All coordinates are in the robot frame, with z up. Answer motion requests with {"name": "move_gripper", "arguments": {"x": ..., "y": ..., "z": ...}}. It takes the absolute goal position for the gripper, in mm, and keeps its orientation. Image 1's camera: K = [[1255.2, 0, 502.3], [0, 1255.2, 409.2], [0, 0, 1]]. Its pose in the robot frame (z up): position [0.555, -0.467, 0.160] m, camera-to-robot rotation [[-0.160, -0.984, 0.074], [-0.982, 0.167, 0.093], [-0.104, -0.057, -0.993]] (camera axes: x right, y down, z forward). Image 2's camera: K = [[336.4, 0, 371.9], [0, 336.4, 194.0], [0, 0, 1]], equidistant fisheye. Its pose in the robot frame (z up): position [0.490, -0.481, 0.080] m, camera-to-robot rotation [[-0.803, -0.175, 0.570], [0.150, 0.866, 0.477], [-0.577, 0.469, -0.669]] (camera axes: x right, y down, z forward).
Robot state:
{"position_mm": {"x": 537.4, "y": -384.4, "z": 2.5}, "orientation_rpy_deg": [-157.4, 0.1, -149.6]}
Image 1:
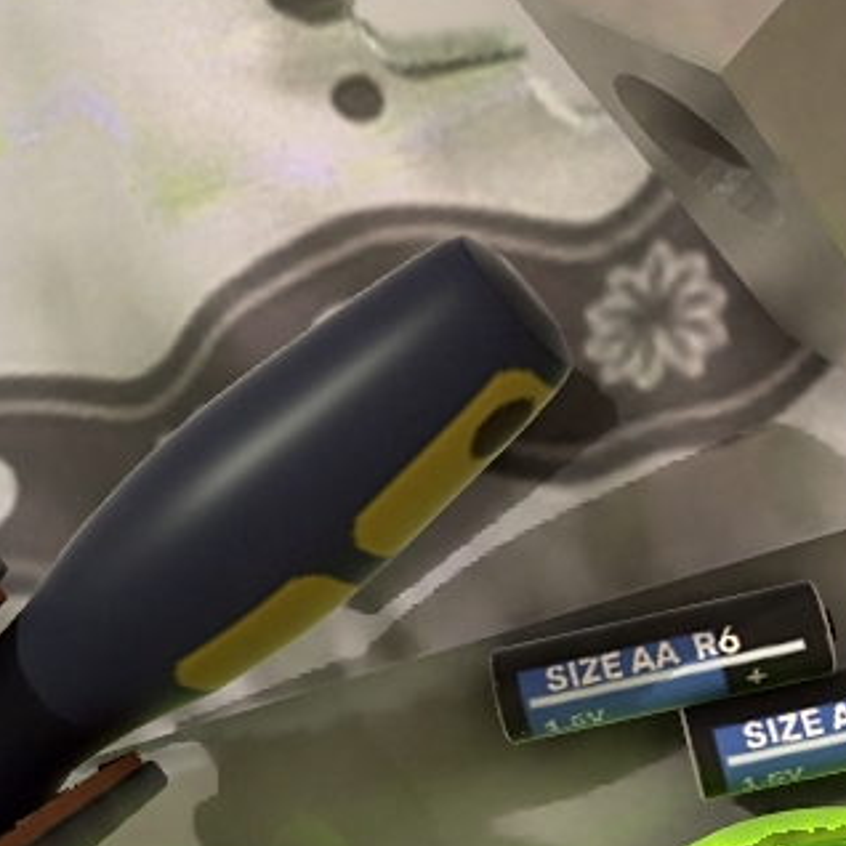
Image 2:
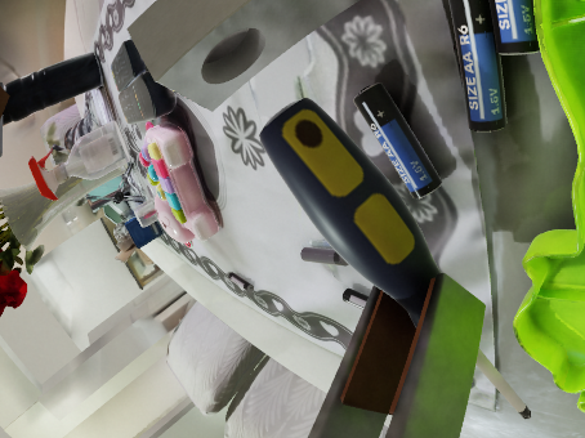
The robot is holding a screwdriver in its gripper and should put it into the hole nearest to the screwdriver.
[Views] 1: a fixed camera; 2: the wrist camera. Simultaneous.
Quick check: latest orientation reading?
[-157.4, 0.1, -149.6]
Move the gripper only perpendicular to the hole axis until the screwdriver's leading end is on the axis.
{"name": "move_gripper", "arguments": {"x": 533.7, "y": -387.4, "z": 7.4}}
